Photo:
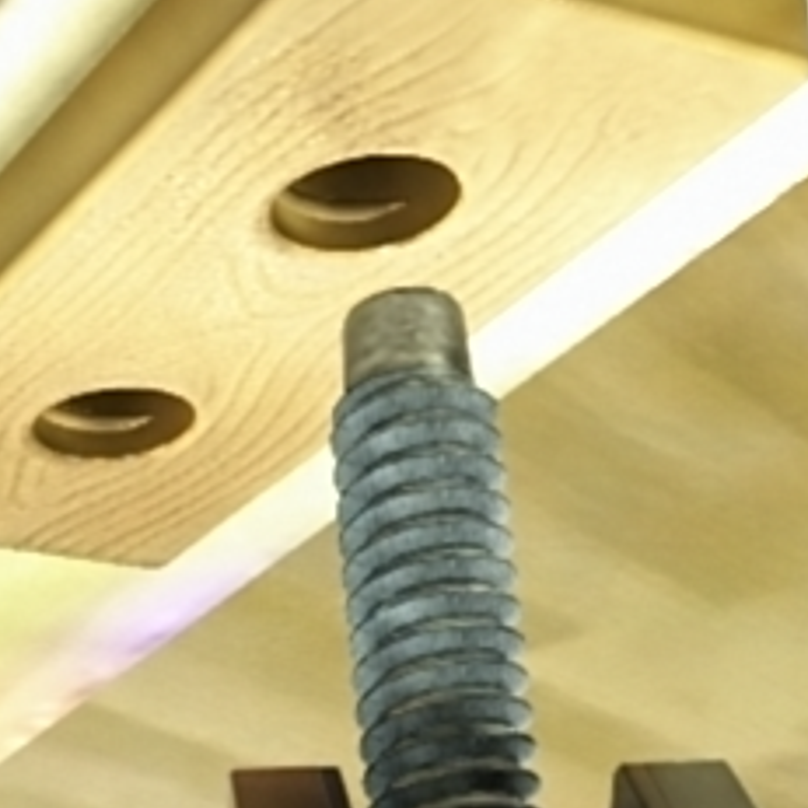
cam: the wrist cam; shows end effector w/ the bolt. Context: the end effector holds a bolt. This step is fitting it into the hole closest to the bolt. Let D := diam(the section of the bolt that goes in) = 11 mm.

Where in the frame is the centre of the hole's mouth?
[365, 207]
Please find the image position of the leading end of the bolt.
[401, 314]
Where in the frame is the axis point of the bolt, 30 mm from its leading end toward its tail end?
[444, 723]
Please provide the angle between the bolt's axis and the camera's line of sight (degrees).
59.8°
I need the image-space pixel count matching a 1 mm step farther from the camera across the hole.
7.1
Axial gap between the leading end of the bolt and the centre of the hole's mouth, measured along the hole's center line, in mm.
11.4 mm
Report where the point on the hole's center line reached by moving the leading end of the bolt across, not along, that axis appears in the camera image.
[382, 354]
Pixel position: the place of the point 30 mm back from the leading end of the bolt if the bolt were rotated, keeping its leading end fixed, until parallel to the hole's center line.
[449, 732]
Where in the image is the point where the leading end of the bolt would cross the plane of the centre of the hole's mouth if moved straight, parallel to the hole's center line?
[384, 163]
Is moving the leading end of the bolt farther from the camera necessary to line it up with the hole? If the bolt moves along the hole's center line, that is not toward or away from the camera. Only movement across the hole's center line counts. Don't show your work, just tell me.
Yes
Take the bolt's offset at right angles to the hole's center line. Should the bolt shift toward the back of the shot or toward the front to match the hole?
Toward the back
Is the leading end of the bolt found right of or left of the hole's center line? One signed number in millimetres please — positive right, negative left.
+1.6
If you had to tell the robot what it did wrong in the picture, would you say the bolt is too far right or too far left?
I'd say it's too far right.
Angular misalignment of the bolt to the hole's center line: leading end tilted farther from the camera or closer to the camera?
Farther
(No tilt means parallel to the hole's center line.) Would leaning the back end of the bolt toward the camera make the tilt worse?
Yes
